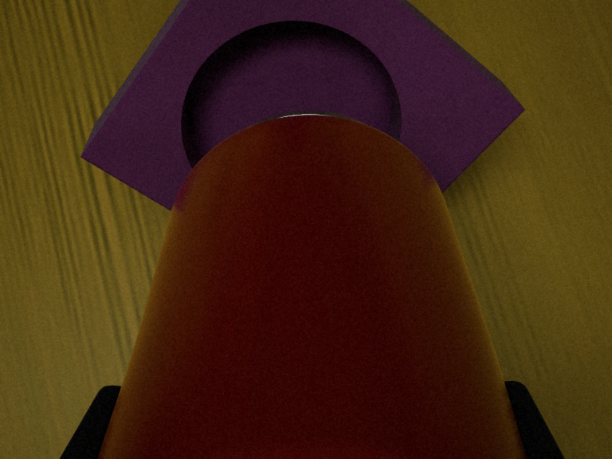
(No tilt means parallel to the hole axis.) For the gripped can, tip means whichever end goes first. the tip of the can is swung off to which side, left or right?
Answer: right
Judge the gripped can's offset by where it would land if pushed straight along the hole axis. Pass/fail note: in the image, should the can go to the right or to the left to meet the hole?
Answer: To the left
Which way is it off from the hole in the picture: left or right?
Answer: Right
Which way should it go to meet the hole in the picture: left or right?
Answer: Left
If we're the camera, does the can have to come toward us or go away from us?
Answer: toward us
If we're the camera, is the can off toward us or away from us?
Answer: away from us
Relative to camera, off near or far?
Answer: Far
